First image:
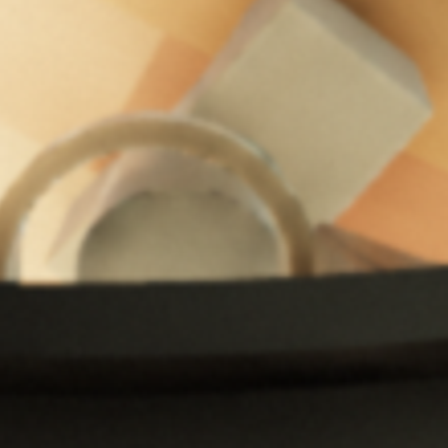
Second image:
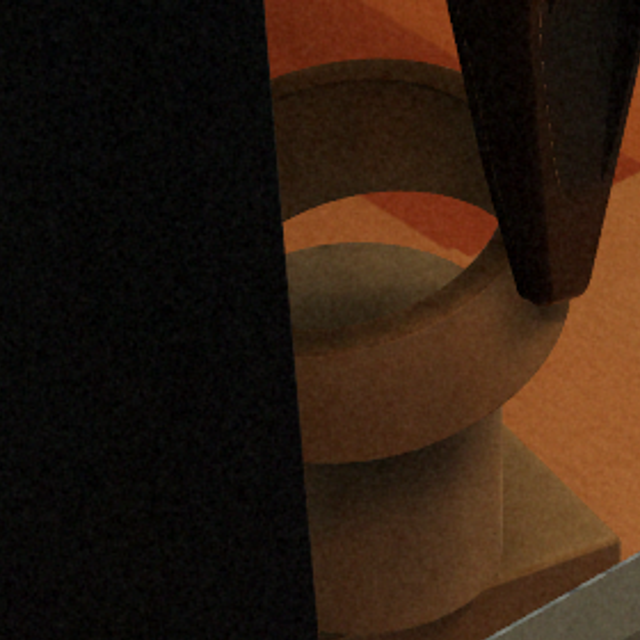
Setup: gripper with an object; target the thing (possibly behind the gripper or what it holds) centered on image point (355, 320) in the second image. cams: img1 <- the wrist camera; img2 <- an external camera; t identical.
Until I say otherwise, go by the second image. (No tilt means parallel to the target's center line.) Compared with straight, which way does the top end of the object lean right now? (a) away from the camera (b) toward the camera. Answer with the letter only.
b
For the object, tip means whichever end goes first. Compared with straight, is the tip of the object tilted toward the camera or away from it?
The tip is tilted 11° away from the camera.
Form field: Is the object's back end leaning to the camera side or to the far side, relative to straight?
The back end leans 11° to the camera side.
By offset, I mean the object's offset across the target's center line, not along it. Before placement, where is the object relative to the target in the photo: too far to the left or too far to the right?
It's too far to the right.
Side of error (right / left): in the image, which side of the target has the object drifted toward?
Right
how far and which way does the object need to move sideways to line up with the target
1.3 mm left
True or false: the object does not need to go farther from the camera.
False
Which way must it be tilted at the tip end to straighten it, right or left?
left
